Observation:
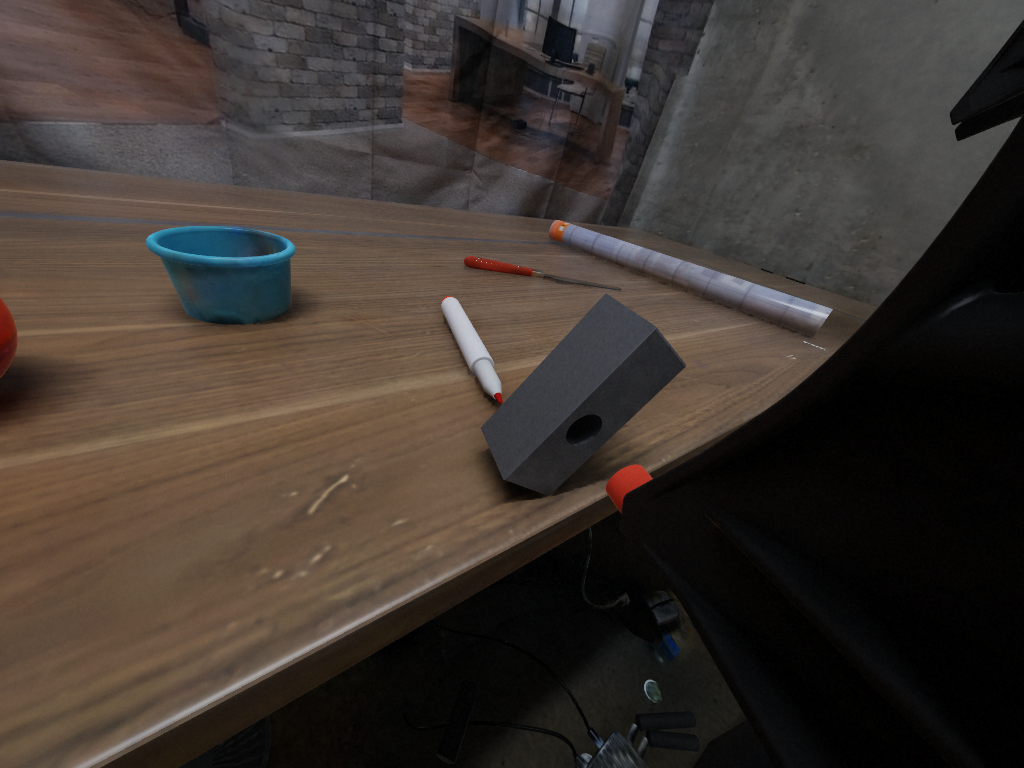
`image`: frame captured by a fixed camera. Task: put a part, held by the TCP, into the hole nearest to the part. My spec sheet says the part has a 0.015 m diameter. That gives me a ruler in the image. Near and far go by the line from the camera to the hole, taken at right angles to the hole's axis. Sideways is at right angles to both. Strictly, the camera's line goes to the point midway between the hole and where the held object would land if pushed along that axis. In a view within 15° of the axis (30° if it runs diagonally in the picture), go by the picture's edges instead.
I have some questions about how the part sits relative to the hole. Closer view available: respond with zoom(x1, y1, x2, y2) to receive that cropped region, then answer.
zoom(530, 370, 660, 500)
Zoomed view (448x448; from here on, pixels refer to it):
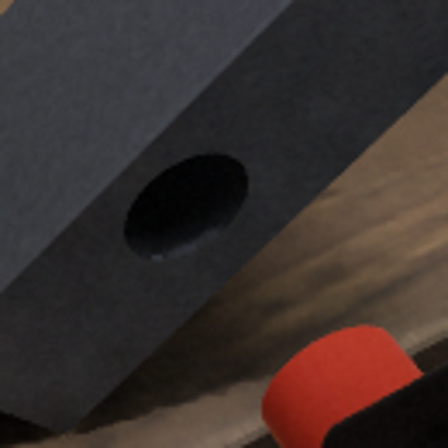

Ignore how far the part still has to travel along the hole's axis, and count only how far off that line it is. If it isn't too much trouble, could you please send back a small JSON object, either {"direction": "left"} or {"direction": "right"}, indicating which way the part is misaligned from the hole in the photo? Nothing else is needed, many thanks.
{"direction": "right"}

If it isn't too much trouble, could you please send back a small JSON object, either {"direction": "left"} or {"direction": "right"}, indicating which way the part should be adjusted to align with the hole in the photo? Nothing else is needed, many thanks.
{"direction": "left"}
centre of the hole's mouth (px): (187, 208)
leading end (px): (325, 378)
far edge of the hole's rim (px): (212, 240)
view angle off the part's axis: 63°
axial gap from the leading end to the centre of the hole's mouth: 26 mm
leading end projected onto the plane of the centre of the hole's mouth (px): (189, 202)
